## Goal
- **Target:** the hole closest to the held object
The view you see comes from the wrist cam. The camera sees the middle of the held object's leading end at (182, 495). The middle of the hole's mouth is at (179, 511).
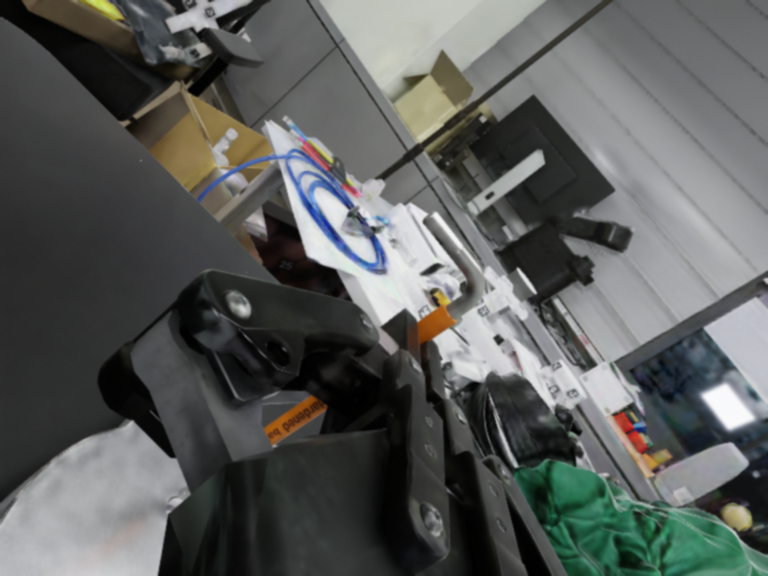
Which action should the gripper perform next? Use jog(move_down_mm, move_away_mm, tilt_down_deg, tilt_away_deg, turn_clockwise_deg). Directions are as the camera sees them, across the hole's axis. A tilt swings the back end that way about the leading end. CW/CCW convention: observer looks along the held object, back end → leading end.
jog(4.7, 0.0, 0, 2, 0)
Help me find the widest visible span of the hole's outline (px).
29
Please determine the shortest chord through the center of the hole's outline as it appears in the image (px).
23
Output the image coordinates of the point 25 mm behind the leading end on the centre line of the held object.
(221, 468)
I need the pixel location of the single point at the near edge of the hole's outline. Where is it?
(169, 517)
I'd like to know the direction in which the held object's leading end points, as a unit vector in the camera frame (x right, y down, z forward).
[-0.76, 0.56, 0.32]
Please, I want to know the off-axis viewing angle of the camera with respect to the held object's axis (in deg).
43
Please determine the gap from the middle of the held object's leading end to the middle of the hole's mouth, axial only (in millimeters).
5.4
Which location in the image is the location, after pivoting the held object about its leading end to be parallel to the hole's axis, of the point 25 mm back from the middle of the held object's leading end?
(222, 467)
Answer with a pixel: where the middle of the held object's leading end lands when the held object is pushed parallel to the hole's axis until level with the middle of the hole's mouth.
(173, 501)
